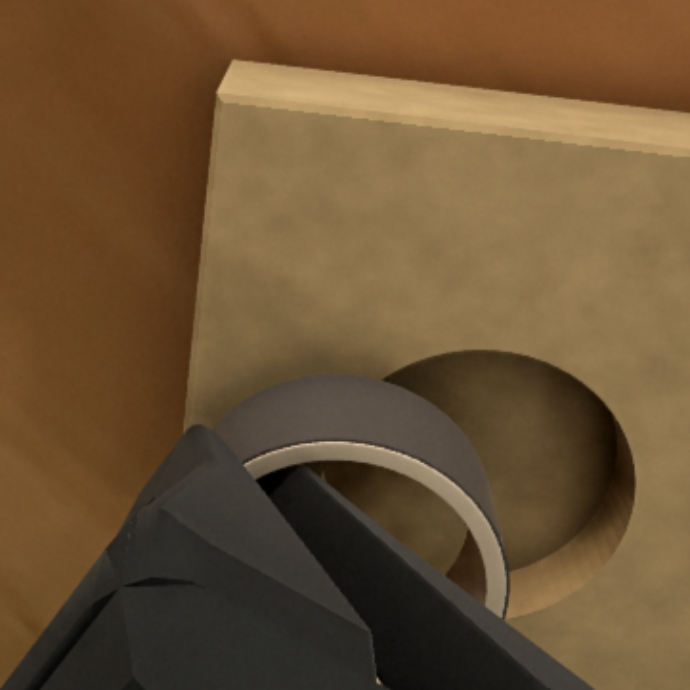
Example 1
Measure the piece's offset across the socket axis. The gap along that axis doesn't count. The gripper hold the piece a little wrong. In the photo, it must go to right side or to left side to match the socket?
Right side
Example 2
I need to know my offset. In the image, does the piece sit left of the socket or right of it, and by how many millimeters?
Left of it, 20 mm
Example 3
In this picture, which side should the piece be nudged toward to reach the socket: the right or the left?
It should be nudged toward the right.
